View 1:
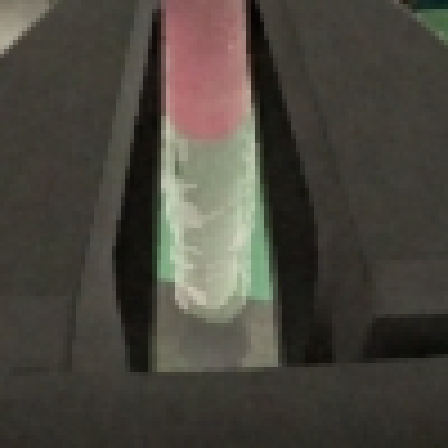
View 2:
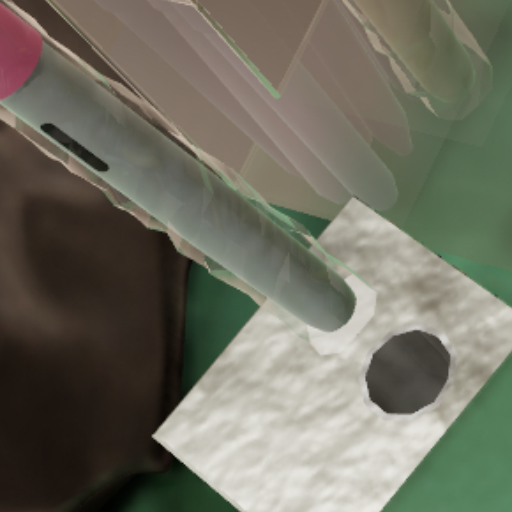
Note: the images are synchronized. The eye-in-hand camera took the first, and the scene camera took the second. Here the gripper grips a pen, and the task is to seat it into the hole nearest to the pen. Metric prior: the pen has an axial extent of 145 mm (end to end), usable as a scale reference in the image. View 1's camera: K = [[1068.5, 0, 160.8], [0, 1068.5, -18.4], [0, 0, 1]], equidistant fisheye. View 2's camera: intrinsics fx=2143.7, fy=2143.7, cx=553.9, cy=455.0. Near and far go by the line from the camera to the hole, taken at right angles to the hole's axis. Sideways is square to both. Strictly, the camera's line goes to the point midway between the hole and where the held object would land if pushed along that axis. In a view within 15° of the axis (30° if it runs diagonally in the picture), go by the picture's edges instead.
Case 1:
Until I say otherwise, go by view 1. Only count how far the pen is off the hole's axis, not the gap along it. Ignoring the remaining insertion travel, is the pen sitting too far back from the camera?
No.
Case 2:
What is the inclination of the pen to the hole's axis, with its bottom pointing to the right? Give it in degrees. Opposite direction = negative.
0
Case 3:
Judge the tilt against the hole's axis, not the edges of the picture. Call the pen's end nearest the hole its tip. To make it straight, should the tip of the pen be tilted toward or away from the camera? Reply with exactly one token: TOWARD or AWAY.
TOWARD
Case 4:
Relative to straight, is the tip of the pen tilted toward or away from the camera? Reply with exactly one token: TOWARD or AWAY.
AWAY
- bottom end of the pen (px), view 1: (212, 289)
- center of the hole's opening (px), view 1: (213, 341)
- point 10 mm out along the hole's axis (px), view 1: (213, 316)
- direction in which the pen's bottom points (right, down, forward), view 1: [0.05, 0.61, 0.79]
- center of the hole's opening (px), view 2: (407, 372)
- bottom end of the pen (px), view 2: (341, 314)
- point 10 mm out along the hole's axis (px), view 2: (386, 350)
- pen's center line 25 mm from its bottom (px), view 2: (249, 244)
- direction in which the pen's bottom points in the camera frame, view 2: [0.57, 0.43, 0.70]
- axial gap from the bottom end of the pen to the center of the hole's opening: 24.2 mm
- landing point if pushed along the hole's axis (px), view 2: (395, 367)
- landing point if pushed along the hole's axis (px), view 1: (213, 351)
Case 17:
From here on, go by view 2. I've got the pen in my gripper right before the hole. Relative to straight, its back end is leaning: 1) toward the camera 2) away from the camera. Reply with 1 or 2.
2
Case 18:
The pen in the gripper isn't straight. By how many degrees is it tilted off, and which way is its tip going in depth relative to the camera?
16°, tip toward the camera
